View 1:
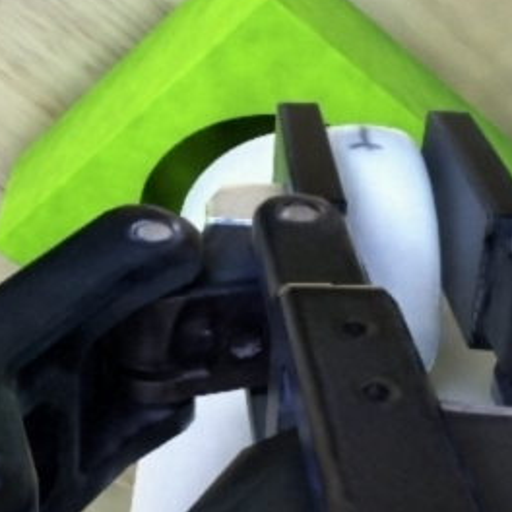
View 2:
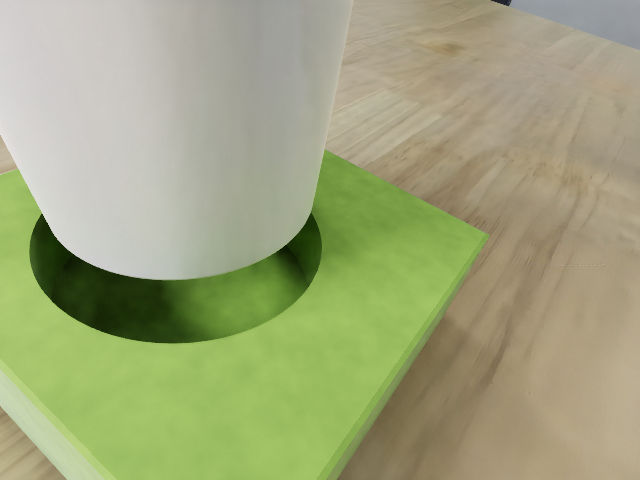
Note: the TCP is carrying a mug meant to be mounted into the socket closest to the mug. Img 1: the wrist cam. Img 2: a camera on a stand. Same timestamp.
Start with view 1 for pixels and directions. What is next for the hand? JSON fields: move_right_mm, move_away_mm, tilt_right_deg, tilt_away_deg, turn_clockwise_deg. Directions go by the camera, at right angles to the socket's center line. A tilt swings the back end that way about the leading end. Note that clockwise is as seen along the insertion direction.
{"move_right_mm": -9.3, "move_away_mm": -0.5, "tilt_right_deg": -1, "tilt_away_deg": 5, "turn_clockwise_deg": 0}
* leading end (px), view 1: (303,233)
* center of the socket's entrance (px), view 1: (268,221)
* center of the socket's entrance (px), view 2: (188,229)
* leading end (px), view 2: (189,192)
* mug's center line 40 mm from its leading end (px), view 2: (171,41)
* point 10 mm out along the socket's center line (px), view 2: (187,199)
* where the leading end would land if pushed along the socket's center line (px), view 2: (189,207)
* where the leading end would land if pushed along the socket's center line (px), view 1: (302,221)
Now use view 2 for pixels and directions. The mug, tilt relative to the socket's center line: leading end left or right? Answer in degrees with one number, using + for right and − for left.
5
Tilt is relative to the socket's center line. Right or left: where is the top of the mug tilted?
left
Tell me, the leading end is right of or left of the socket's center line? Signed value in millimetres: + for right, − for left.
0.5
